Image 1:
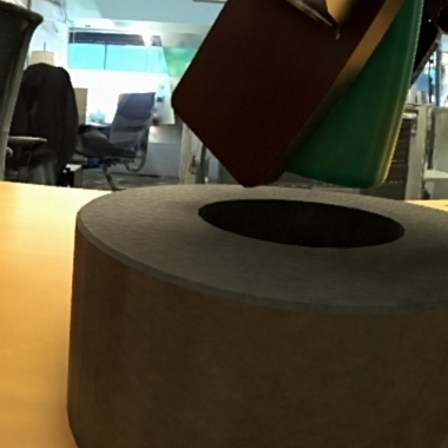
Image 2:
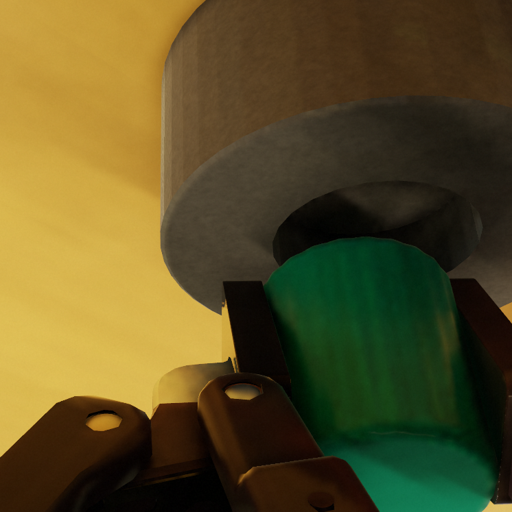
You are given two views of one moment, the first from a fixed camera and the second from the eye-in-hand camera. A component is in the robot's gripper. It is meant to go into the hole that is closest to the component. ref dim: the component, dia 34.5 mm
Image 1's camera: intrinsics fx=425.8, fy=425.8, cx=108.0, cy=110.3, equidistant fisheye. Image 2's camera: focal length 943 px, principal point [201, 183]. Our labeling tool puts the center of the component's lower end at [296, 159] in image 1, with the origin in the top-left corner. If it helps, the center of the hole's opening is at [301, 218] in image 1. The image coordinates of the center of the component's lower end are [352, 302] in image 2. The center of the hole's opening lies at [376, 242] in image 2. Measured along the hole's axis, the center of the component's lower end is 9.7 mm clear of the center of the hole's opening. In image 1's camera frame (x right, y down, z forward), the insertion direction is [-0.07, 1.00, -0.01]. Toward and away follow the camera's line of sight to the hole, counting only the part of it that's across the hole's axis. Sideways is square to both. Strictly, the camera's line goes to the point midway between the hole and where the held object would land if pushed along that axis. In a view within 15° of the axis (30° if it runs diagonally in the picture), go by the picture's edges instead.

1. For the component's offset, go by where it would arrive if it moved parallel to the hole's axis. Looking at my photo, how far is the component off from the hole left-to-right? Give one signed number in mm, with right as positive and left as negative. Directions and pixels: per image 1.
-2.1 mm
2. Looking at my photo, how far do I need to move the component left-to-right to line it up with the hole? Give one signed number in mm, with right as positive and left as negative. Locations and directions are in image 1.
+2.1 mm
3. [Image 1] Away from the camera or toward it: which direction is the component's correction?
Toward the camera.
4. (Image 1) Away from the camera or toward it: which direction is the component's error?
Away from the camera.
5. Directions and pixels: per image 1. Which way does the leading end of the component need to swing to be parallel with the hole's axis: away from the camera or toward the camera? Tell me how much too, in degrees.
Toward, 4.8°
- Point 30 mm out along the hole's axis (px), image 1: [313, 45]
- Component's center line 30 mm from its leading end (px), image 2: [378, 448]
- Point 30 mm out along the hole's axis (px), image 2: [400, 399]
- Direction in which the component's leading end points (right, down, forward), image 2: [-0.01, -0.65, 0.76]
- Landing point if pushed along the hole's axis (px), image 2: [346, 255]
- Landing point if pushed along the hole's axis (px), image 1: [291, 210]
